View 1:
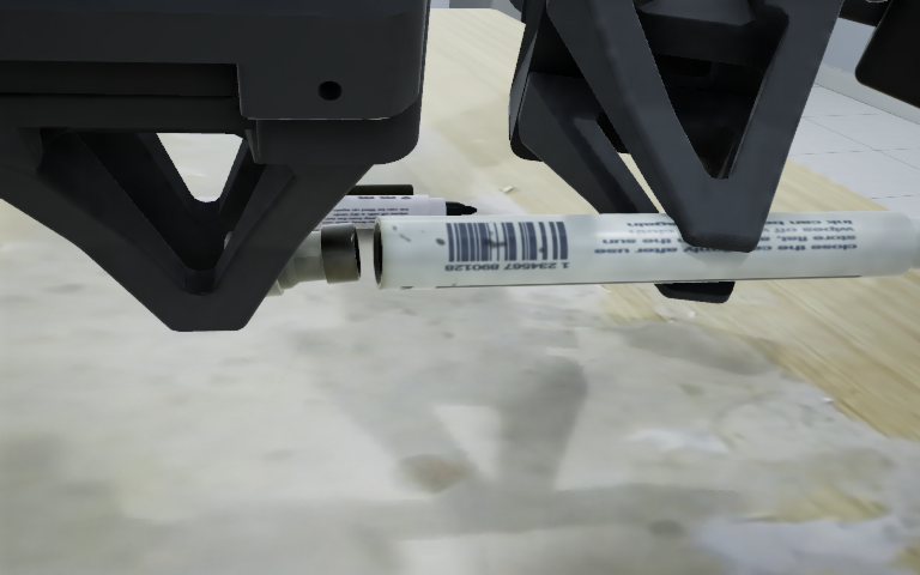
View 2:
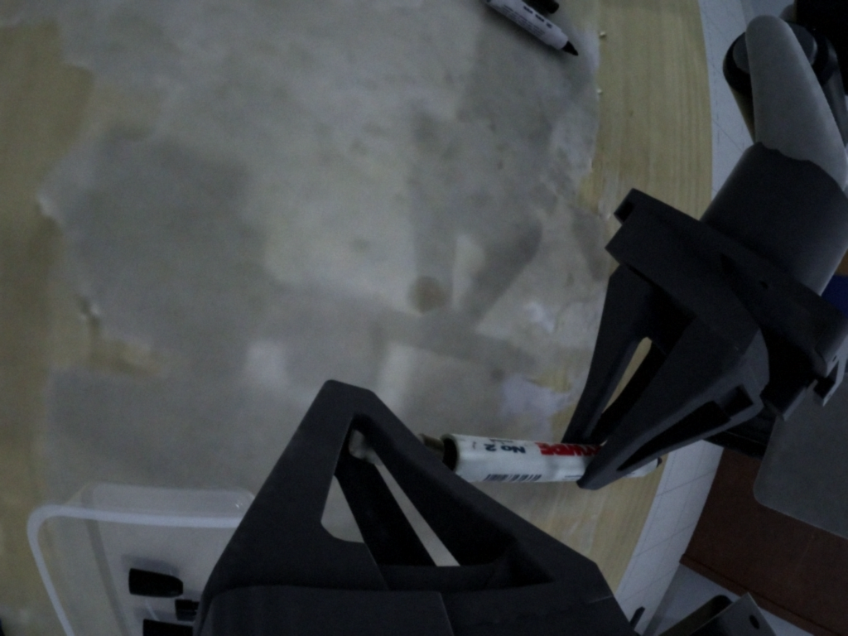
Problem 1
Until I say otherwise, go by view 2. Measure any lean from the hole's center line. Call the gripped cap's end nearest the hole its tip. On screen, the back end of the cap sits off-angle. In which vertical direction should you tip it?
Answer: Down

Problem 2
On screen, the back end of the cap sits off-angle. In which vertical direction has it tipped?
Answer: Up

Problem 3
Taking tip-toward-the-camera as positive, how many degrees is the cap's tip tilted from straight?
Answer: 5 degrees
